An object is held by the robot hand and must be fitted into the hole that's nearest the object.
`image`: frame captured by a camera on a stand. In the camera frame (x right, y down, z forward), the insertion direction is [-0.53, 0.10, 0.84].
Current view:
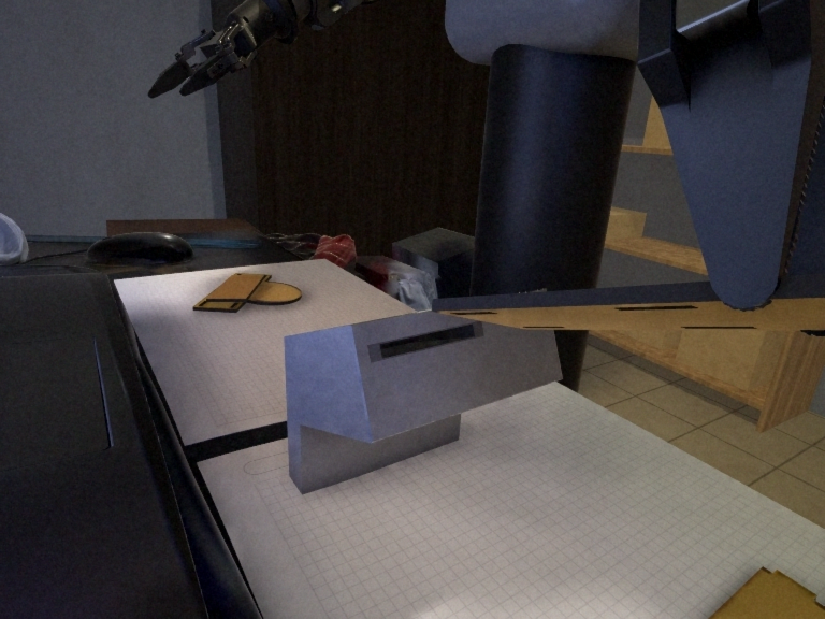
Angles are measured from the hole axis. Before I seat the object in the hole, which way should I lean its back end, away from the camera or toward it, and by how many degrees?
Toward the camera, by 6 degrees.
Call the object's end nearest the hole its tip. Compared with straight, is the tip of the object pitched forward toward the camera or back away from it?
The tip is pitched forward toward the camera.
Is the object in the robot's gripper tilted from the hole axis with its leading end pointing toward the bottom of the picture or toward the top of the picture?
up
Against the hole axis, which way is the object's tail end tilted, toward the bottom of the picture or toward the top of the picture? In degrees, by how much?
5° down
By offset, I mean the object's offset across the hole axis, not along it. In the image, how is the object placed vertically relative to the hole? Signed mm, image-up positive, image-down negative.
+5.4 mm
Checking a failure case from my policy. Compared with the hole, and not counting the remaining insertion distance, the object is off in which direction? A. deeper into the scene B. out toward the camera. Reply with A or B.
B
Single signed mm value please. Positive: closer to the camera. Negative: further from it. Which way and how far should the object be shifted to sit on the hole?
-6.6
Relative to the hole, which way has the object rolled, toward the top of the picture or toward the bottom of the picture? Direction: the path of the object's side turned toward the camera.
up
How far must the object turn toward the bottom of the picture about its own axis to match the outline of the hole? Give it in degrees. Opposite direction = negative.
17
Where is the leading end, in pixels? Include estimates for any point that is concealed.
[481, 315]
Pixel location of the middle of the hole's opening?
[430, 340]
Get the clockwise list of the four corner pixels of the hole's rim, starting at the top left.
[379, 344], [472, 324], [474, 336], [382, 358]
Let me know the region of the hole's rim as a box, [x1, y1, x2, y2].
[379, 324, 474, 358]
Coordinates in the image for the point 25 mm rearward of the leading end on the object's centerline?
[564, 313]
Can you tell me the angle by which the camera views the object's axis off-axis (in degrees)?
46
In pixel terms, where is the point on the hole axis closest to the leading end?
[503, 333]
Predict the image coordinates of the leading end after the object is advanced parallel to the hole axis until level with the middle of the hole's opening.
[410, 325]
